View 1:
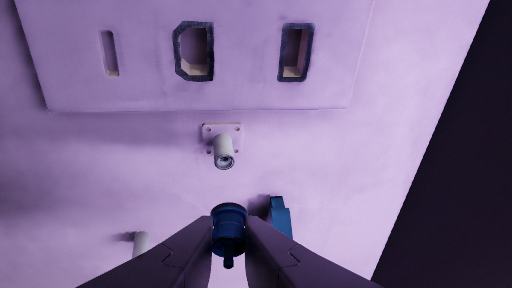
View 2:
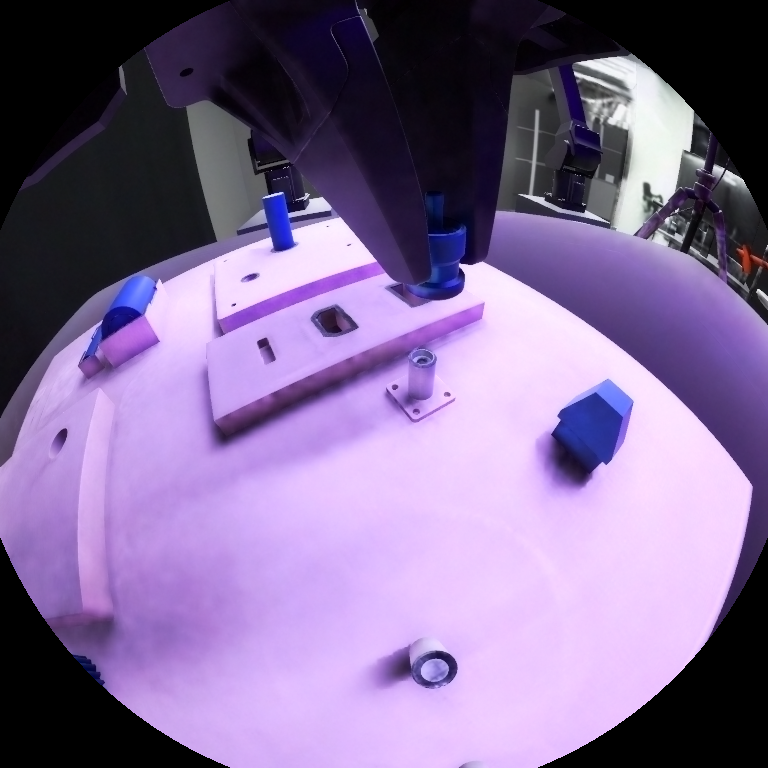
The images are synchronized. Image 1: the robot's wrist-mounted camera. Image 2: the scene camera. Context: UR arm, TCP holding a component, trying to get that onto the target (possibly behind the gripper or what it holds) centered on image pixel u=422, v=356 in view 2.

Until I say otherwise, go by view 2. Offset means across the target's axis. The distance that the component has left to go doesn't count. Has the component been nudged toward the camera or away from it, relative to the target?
Toward it

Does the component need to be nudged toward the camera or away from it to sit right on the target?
Away from it

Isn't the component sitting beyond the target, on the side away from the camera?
No

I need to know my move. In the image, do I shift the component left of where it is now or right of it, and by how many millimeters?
Left of it, 2.3 mm

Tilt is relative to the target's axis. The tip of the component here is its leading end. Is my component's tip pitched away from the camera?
Yes.
